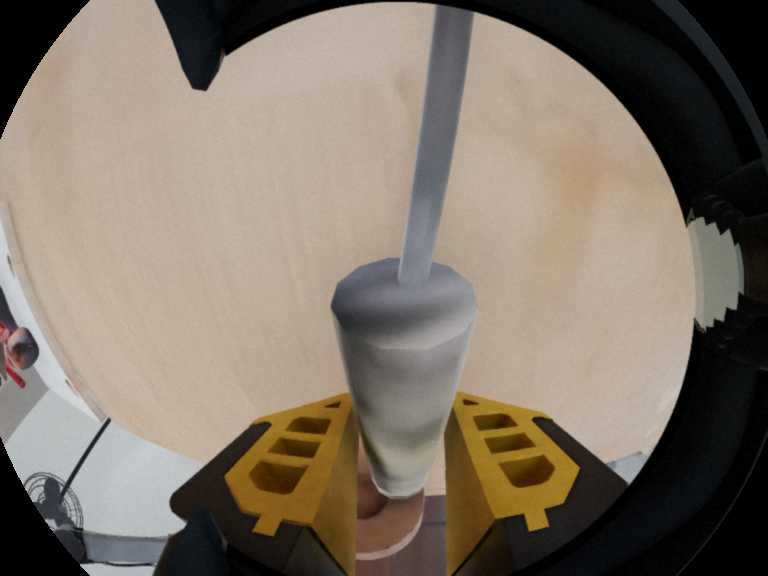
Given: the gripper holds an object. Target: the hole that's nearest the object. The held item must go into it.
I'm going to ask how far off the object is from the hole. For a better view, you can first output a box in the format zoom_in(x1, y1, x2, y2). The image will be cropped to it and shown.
zoom_in(250, 316, 510, 576)
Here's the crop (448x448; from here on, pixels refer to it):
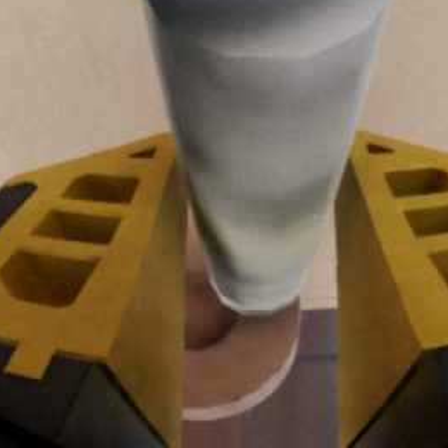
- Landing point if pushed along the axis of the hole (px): (258,284)
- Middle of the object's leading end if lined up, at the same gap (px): (187,300)

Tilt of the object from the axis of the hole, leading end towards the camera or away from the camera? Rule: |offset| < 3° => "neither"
Away

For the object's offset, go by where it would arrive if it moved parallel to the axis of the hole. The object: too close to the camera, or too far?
Too far

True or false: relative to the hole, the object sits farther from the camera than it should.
True
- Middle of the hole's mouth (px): (190,309)
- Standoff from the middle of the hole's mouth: 7.7 mm
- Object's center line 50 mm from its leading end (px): (264,210)
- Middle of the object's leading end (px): (258,274)

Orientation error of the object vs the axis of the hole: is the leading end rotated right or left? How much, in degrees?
Left, 1°
